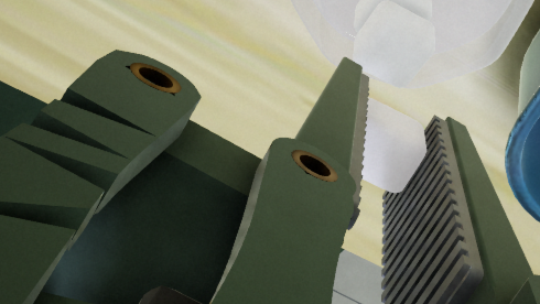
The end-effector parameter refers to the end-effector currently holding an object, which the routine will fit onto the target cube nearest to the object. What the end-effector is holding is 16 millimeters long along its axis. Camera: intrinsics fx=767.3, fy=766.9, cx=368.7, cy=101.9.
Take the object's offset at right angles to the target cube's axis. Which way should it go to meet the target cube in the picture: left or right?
Right
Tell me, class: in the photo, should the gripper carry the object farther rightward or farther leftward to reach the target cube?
It should carry it farther rightward.
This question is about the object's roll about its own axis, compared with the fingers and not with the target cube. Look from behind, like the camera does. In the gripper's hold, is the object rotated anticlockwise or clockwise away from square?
It's rotated anticlockwise by 3 degrees.
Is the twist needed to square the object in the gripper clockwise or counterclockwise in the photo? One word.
clockwise
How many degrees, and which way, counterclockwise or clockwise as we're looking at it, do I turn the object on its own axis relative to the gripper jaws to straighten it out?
3 degrees clockwise
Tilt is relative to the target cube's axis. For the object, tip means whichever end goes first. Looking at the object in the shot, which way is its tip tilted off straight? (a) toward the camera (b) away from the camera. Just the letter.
b
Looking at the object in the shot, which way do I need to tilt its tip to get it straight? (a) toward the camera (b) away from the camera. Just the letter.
a
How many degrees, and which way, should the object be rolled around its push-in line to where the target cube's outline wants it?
5° clockwise.
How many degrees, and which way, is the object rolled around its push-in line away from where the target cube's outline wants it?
5° counterclockwise.
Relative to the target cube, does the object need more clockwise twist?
Yes.
